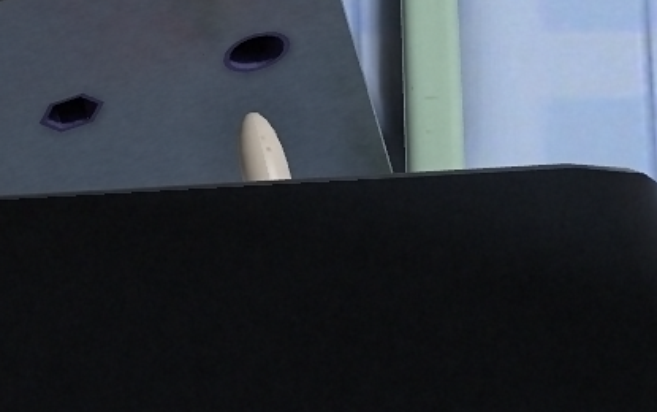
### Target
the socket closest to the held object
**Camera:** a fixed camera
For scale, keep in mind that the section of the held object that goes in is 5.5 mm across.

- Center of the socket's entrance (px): (256,52)
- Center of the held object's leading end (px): (250,112)
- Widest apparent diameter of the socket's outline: 57 px
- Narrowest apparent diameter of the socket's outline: 29 px
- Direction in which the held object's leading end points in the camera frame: [-0.22, -0.91, 0.35]
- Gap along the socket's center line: 6.0 mm
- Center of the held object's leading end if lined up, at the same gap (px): (271,96)
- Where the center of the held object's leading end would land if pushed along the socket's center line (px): (236,68)

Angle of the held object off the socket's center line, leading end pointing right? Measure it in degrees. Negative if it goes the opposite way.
4

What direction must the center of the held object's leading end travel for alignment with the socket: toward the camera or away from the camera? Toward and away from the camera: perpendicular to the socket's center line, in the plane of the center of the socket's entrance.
Toward

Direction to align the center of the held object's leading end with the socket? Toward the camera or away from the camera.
Toward

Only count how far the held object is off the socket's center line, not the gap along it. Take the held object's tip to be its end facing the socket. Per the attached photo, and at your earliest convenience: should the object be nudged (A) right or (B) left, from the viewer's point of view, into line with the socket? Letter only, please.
A

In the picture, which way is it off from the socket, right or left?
left

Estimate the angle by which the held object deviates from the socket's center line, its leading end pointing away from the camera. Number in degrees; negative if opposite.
-12
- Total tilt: 12°
